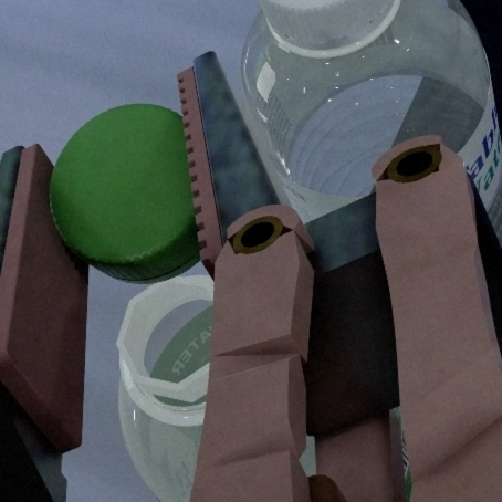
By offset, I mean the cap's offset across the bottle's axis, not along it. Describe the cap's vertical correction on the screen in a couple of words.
Move it down
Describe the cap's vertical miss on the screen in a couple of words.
Too far up
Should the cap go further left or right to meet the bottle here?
left
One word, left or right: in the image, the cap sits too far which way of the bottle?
right
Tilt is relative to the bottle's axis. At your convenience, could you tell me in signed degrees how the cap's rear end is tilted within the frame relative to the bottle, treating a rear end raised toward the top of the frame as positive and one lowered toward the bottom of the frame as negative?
-7°
